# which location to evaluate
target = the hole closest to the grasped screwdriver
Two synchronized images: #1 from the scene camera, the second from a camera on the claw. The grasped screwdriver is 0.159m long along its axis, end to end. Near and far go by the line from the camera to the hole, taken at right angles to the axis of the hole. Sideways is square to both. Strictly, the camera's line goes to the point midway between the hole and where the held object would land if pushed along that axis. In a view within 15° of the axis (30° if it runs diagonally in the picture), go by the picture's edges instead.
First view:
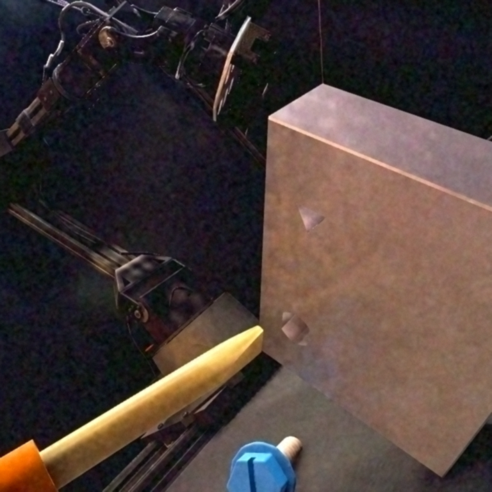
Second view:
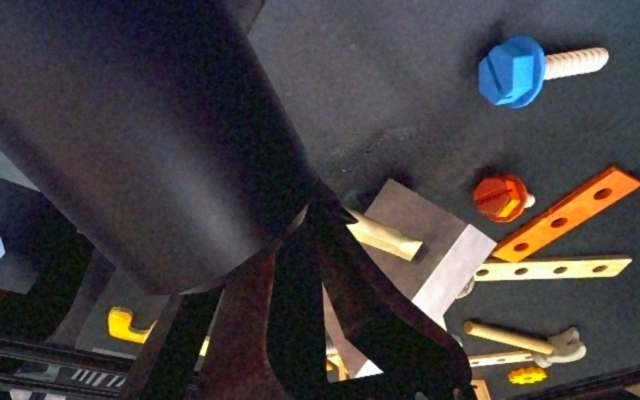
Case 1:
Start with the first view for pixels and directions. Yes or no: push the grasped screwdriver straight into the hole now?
No. Swing the grasped screwdriver's rear end 12° to the right, pivoting on its leading end. Shift the grasped screwdriver 6.5 mm to the right and 3.8 mm nearer to the camera. Then slide it straight in.
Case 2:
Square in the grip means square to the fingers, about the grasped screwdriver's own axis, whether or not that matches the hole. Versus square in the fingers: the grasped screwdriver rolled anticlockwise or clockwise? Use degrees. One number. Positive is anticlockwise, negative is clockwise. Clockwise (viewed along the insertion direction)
30
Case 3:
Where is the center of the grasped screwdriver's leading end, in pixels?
(260, 338)
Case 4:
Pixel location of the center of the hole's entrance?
(295, 329)
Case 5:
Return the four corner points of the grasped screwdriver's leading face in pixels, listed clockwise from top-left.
(258, 324), (264, 330), (262, 352), (256, 345)
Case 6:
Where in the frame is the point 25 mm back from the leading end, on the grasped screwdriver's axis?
(202, 374)
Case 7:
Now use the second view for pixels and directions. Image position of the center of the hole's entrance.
(418, 252)
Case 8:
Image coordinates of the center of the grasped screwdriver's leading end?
(414, 250)
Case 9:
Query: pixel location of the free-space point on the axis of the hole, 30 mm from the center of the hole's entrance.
(380, 230)
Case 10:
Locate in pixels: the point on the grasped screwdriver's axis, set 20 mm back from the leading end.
(392, 240)
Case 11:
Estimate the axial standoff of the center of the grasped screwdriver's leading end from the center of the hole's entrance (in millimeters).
10.5
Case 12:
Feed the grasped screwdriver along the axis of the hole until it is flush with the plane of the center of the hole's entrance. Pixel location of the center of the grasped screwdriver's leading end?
(427, 257)
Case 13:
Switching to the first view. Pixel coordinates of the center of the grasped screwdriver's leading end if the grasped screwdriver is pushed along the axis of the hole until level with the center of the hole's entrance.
(278, 320)
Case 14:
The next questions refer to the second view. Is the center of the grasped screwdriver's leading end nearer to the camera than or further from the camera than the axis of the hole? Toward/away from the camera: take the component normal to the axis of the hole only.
nearer
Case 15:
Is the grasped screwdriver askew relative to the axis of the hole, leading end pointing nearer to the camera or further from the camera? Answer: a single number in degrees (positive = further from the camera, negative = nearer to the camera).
11
